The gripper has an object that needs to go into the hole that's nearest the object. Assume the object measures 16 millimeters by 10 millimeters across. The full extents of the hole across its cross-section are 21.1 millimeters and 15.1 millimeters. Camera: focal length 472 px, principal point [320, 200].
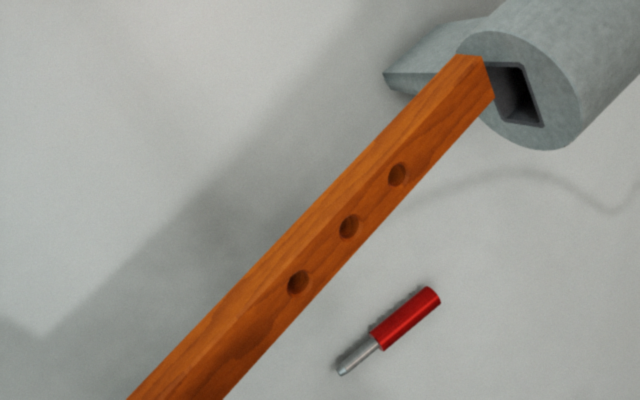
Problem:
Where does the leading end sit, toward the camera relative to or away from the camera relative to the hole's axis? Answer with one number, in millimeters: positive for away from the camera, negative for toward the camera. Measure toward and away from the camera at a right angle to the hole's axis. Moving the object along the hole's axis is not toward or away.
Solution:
-6.8

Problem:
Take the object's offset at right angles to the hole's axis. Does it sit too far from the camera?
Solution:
No.

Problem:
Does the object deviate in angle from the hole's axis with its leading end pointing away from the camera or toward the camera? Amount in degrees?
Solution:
away, 1°

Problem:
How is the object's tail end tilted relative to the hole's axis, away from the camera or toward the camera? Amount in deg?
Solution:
toward, 1°

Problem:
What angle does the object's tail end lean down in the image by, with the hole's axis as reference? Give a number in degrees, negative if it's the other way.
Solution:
4

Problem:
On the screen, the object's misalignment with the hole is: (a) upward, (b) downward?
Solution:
(a) upward

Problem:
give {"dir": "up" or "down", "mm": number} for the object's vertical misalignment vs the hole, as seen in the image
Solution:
{"dir": "up", "mm": 11.8}

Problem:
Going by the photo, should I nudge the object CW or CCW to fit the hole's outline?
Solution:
Nudge it 7° CCW.
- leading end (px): [476, 75]
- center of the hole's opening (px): [511, 94]
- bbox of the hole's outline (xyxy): [482, 66, 540, 123]
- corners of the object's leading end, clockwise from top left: [455, 52], [482, 54], [497, 97], [470, 93]
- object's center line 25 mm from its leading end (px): [424, 131]
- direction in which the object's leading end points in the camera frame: [0.68, -0.71, 0.21]
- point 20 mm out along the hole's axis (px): [469, 134]
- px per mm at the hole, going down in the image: 3.2
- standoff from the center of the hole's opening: 8.4 mm
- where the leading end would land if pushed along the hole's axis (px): [494, 58]
